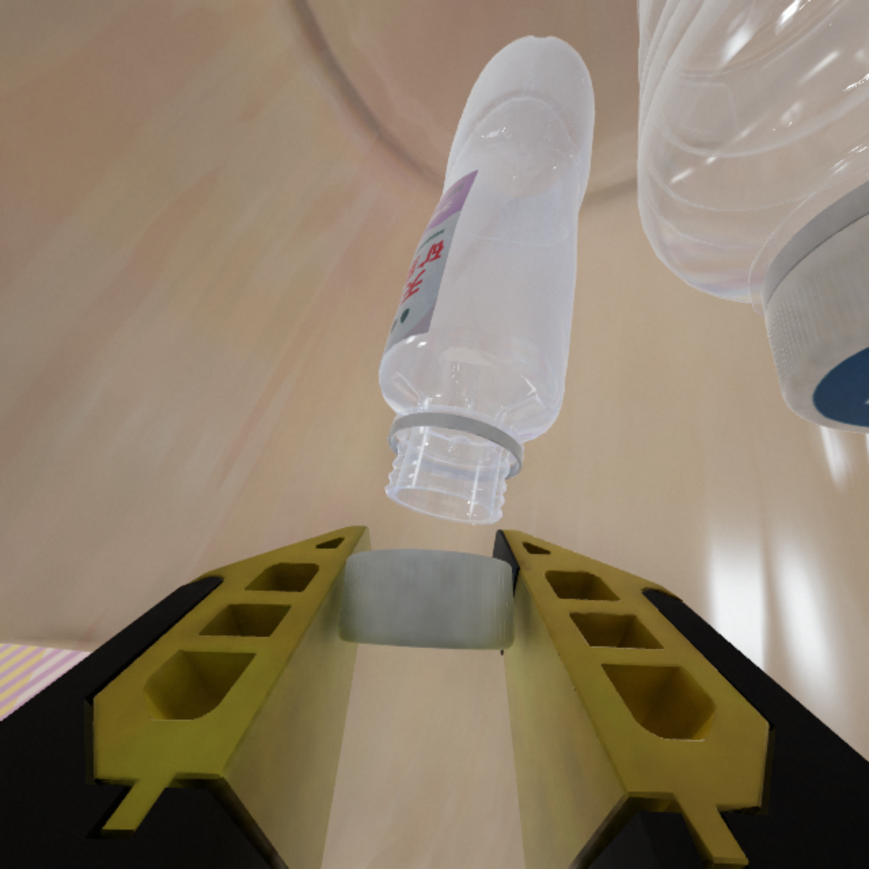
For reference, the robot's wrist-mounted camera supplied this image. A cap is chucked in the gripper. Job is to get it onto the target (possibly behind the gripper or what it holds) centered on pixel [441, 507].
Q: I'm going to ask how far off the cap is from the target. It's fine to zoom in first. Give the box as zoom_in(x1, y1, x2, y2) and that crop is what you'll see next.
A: zoom_in(340, 420, 590, 670)
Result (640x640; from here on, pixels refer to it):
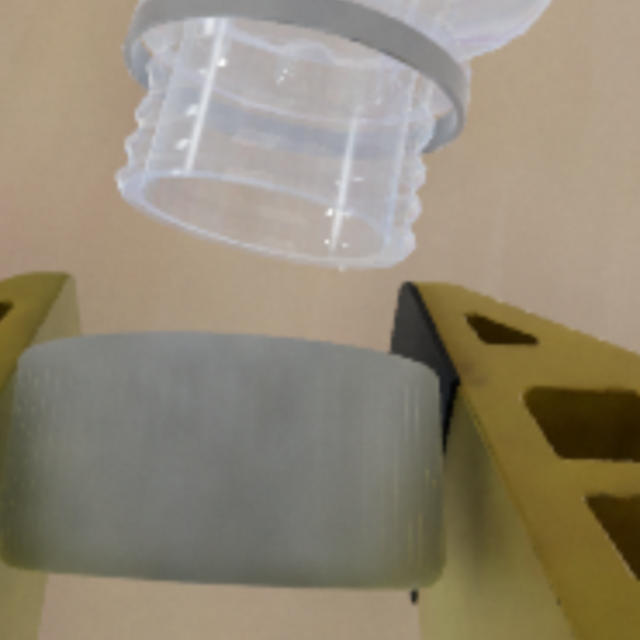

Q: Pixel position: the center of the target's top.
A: [260, 225]

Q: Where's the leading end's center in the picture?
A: [228, 373]

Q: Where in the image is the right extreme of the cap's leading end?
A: [433, 385]

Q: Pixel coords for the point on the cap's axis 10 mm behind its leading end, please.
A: [222, 507]

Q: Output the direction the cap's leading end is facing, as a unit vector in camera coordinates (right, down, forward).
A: [0.04, -0.87, 0.48]

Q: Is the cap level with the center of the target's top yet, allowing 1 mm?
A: No

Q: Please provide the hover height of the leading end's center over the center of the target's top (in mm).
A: 13.7 mm

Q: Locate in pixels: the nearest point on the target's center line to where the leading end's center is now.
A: [227, 376]

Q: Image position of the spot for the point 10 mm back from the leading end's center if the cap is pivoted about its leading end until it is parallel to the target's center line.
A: [199, 503]

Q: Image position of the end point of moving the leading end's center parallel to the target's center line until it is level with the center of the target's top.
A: [263, 216]

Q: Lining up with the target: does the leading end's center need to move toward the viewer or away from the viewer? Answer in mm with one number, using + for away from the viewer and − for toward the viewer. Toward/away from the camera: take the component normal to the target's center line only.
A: 3.6

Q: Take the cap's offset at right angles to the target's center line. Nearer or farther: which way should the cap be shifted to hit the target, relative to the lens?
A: Farther

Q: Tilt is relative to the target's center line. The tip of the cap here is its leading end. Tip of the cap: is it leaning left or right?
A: Left.

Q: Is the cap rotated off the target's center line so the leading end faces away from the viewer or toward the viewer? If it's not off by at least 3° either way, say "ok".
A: Away

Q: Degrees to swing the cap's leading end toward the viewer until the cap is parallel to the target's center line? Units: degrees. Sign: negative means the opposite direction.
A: 5
